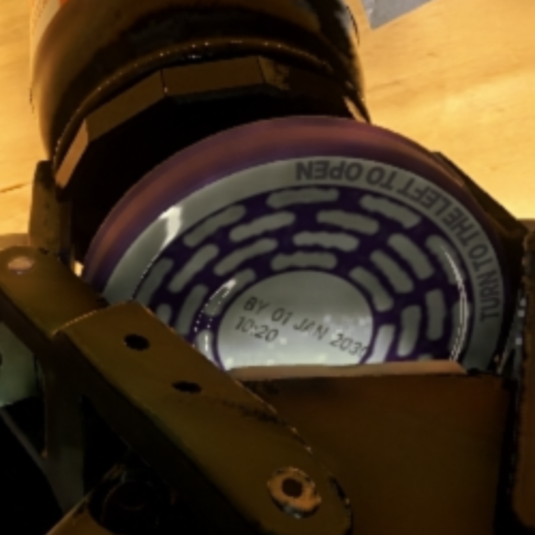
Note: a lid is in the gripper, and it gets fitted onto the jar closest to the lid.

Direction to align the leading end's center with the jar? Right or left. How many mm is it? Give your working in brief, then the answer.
Leading end at x=282, y=306, jar at x=221, y=210
Gap along the axis ≈ 22.6 mm
Pushed straight on, it lands at x=255, y=202
Its miss has a component of 35.3 px right
Scale that way ≈ 5.52 px/mm
Offset = 35.3 / 5.52 = 6.4 mm
Answer: left, 6.4 mm
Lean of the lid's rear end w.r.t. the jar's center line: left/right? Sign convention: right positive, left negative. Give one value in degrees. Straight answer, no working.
5
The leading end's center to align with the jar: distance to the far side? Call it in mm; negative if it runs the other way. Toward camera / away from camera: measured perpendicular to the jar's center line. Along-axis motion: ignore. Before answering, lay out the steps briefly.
Leading end at x=282, y=306, jar at x=221, y=210
Gap along the axis ≈ 22.6 mm
Pushed straight on, it lands at x=255, y=202
Its miss has a component of 0.2 px to the near side
Scale that way ≈ 3.56 px/mm
Offset = 0.2 / 3.56 = 0.1 mm
Answer: 0.1
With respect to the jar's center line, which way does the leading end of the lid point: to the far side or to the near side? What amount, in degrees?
far side, 19 degrees
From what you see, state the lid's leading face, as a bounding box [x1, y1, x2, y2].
[75, 114, 490, 458]
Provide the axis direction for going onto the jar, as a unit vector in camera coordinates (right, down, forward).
[-0.05, -0.70, 0.71]
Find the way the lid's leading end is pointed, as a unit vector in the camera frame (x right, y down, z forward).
[-0.03, -0.43, 0.90]
